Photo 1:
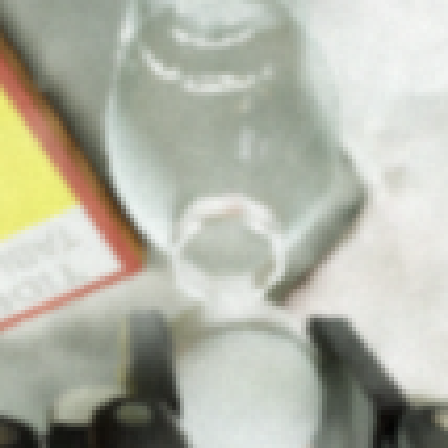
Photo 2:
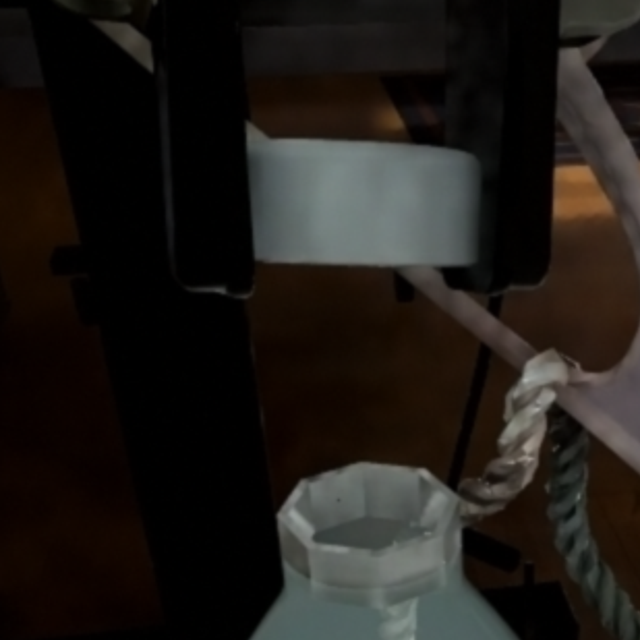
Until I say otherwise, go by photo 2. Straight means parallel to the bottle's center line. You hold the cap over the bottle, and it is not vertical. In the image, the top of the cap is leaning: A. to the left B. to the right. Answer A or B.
B

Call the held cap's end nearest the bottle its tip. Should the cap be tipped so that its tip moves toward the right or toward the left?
Its tip should move toward the right.

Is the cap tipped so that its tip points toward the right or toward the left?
Its tip points toward the left.

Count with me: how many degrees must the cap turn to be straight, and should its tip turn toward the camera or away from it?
17.0 degrees, away from the camera.
